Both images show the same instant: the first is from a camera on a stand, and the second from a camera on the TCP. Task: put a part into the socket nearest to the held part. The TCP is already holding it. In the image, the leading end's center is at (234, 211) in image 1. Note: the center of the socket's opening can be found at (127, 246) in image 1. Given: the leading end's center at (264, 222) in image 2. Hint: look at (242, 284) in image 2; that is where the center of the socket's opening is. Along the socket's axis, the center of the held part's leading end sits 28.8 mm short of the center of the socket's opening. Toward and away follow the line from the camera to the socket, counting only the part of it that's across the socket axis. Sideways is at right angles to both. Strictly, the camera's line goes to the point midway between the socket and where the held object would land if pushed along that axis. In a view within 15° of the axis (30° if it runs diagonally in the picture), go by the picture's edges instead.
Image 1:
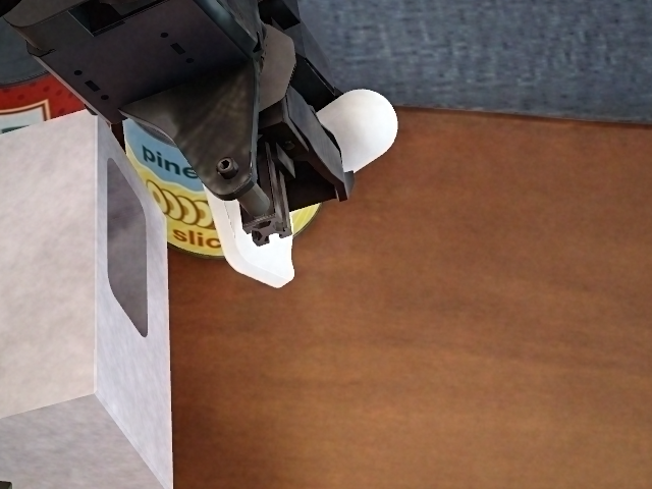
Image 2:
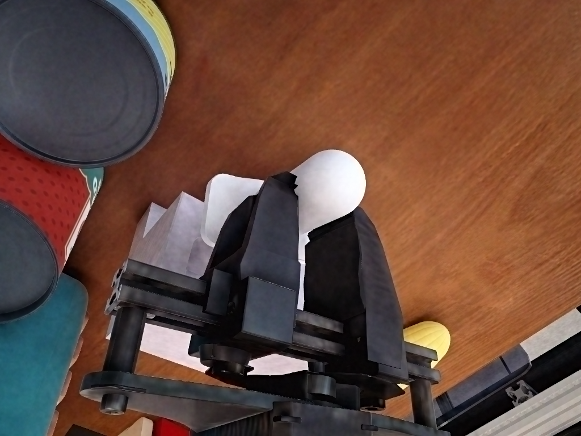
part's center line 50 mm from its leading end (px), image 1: (372, 116)
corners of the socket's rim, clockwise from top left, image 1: (107, 149), (145, 209), (148, 345), (107, 286)
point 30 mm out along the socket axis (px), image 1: (229, 218)
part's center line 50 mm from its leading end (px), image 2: (340, 182)
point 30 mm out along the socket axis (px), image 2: (286, 250)
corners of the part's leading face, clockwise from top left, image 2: (207, 174), (320, 203), (316, 267), (197, 244)
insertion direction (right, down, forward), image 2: [-0.60, 0.50, 0.63]
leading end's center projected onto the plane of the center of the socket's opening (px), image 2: (225, 256)
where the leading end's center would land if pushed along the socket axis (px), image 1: (139, 237)
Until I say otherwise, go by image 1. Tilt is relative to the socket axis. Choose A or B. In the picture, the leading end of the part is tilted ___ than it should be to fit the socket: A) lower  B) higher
A
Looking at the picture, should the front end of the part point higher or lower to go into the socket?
higher
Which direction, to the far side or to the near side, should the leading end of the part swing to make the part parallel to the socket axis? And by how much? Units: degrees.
near side, 13 degrees
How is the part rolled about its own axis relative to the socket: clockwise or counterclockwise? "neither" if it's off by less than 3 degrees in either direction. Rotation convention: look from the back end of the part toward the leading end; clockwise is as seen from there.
counterclockwise
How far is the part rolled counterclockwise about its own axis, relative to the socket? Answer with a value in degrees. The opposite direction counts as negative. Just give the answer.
13
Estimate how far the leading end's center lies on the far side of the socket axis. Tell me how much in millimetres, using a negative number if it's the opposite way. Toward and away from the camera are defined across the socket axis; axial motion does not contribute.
13.3
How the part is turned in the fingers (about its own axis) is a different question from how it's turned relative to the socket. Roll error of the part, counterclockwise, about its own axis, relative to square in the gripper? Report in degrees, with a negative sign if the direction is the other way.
8
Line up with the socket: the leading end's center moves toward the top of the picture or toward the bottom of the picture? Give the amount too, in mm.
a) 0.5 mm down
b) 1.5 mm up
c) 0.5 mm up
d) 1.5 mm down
d
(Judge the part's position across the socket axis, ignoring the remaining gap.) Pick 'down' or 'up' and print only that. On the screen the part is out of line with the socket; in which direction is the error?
up
